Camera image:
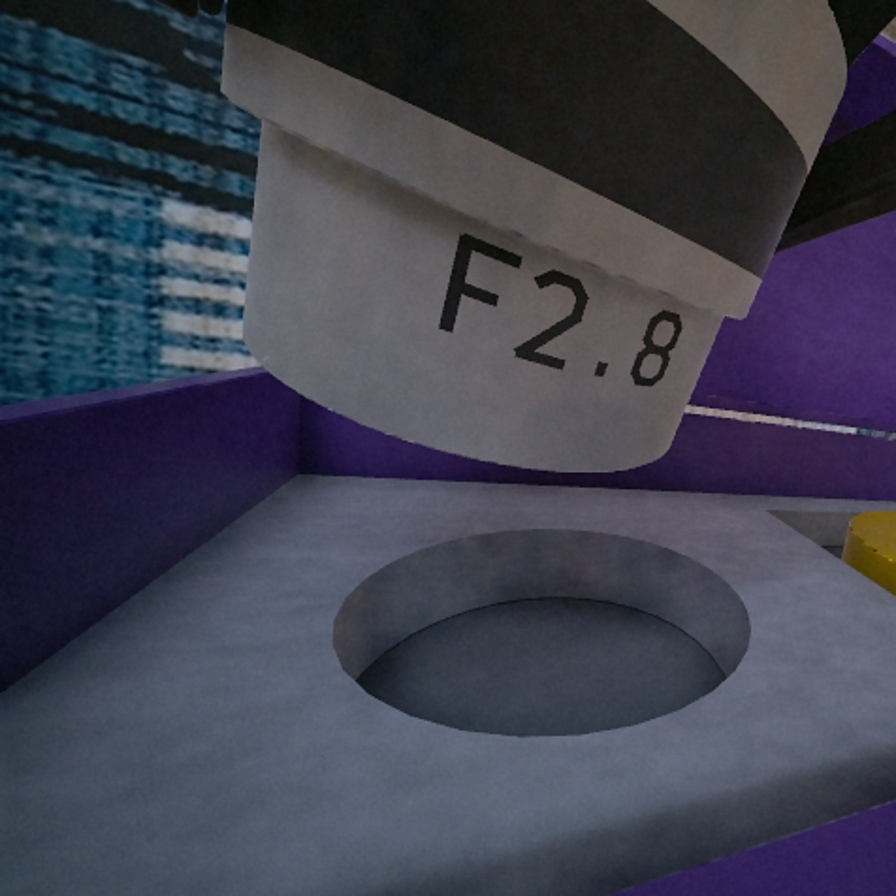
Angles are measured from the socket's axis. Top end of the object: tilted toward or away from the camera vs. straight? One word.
toward

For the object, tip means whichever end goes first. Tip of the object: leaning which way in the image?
Left

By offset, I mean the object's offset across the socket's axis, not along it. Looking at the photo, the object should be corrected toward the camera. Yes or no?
No

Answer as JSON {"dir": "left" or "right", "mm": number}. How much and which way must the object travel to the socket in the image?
{"dir": "right", "mm": 12.7}

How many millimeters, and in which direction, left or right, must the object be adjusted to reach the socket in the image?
12.7 mm, right

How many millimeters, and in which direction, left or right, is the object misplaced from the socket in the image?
12.7 mm, left
